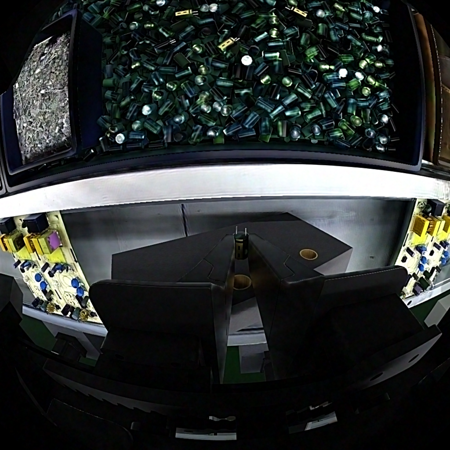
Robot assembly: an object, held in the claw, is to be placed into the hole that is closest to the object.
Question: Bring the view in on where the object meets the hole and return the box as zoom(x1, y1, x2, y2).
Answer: zoom(180, 210, 290, 320)
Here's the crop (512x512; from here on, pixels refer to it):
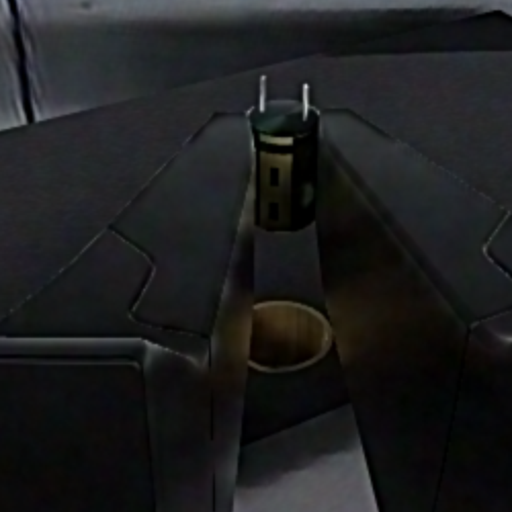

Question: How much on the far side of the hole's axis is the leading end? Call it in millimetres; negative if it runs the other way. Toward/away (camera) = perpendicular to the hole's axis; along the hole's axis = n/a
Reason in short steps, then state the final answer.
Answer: Leading end at (281, 215), hole at (279, 335)
Gap along the axis ≈ 14.8 mm
Pushed straight in, it lands at (279, 311)
Its miss has a component of 23.5 px away from the camera
Scale that way ≈ 5.27 px/mm
Offset = 23.5 / 5.27 = 4.5 mm
So: +4.5

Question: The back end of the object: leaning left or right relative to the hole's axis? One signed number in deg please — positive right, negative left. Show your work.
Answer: Leading end at (281, 215)
10 mm back along its center line: (283, 140)
If it were straight, that would be at (282, 141)
The difference has a component of 0.5 px right
At about 8.98 px/mm, that's 0.5 / 8.98 = 0.1 mm
Its back end leans asin(0.1 / 10) = 1° that way, so its leading end points left
So: +1
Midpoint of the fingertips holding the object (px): (272, 153)
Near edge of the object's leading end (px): (281, 236)
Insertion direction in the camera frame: [0.03, 0.90, 0.44]
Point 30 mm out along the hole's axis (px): (283, 119)
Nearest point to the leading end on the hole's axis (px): (281, 237)
